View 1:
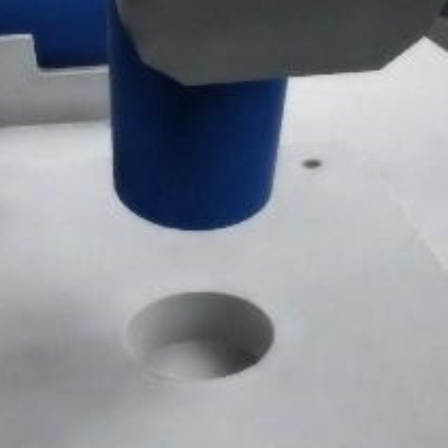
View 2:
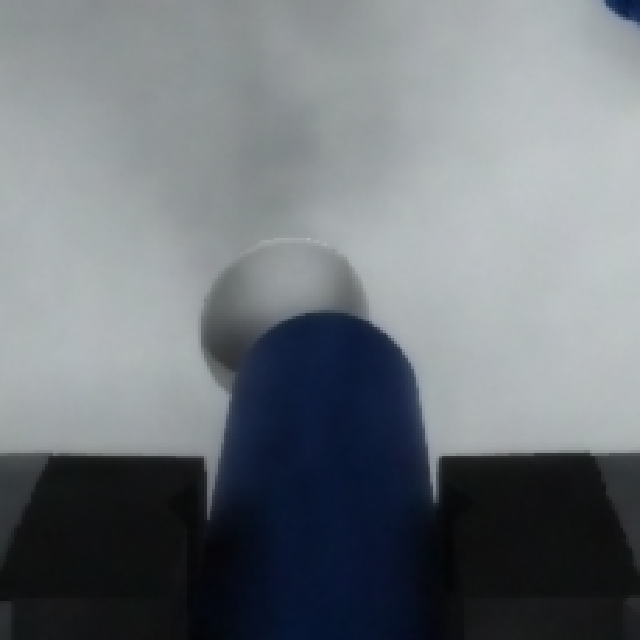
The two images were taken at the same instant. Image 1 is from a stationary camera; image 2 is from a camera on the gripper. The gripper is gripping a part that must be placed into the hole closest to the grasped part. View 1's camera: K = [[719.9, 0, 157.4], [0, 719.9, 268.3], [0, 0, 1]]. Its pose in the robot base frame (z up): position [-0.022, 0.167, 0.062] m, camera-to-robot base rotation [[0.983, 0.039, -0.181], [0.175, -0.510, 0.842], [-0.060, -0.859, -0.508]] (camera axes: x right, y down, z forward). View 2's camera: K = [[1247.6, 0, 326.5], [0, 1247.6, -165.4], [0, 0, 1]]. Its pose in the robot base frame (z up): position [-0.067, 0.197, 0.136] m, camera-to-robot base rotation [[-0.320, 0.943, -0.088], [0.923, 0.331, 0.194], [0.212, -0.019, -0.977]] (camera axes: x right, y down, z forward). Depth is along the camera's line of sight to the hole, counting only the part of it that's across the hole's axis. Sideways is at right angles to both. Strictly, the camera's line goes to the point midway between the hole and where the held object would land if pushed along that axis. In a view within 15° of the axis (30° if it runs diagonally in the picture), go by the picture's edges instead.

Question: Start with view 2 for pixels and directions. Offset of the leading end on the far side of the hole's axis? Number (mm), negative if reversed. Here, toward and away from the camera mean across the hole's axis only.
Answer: 0
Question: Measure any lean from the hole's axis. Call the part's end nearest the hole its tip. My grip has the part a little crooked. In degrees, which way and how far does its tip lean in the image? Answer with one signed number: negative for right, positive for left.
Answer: -12°
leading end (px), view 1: (192, 183)
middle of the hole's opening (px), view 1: (198, 331)
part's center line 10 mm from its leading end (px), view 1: (197, 94)
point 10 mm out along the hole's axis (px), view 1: (195, 253)
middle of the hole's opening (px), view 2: (286, 324)
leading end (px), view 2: (325, 402)
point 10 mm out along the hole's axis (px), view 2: (306, 364)
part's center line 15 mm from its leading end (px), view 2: (323, 500)
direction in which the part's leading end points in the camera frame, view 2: [0.01, -0.01, 1.00]
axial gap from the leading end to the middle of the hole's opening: 18 mm
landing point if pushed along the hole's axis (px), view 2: (286, 324)
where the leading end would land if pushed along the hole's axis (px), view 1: (198, 330)
